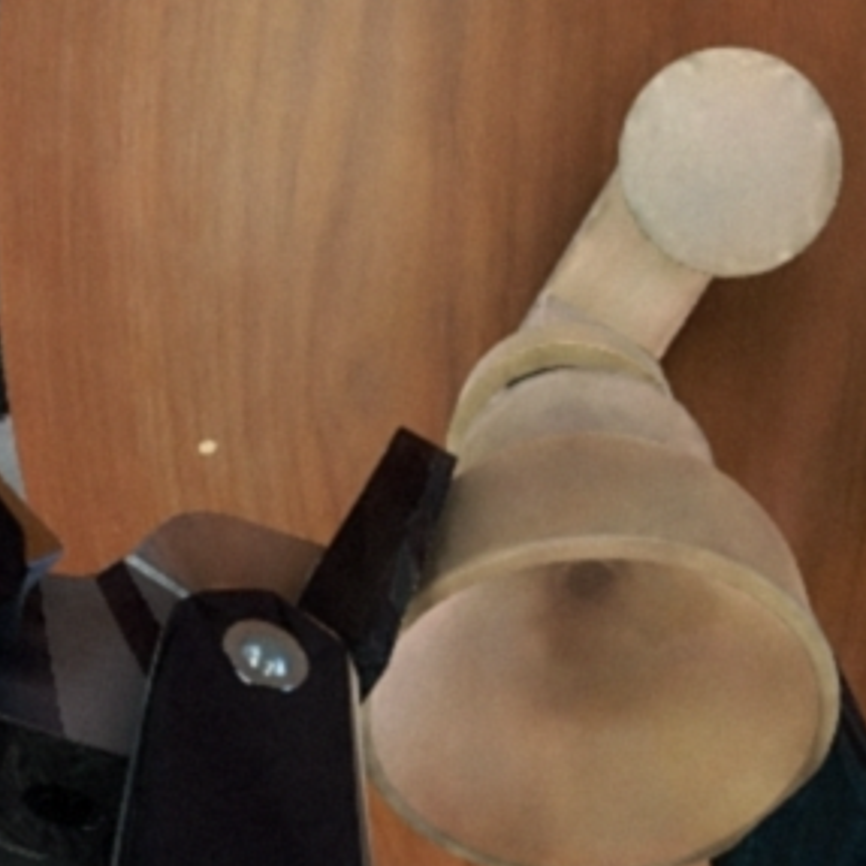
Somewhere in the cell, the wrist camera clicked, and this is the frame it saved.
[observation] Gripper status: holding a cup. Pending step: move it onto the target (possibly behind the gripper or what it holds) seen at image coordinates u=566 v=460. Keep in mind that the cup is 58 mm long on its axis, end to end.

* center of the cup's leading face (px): (583, 489)
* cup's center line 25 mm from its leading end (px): (587, 571)
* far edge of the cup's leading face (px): (586, 597)
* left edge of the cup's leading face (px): (453, 491)
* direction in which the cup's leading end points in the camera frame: [0.01, -0.21, 0.98]
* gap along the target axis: 7.3 mm
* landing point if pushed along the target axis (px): (582, 470)
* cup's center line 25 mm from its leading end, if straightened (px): (587, 573)
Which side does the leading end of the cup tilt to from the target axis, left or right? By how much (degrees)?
0°
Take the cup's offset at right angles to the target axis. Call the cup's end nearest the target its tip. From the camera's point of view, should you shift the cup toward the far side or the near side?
The near side
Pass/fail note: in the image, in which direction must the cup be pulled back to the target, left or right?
Left
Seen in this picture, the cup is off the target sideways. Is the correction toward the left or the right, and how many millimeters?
Toward the left, 2.6 mm
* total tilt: 1°
